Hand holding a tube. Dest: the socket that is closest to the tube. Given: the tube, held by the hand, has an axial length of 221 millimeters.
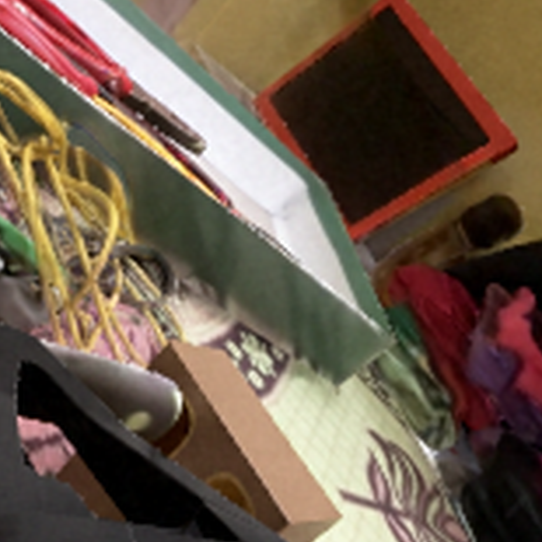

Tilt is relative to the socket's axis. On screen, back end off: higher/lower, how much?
Higher, 5°
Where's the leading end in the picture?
(160, 410)
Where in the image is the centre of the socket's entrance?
(162, 425)
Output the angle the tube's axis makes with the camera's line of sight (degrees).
46
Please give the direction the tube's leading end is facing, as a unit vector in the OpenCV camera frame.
[0.71, 0.19, 0.68]
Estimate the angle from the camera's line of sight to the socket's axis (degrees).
42
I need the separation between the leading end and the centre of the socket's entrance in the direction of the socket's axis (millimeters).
2.1
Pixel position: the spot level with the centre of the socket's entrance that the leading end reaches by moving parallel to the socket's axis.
(165, 411)
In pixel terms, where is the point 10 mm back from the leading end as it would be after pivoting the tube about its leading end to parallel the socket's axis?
(136, 408)
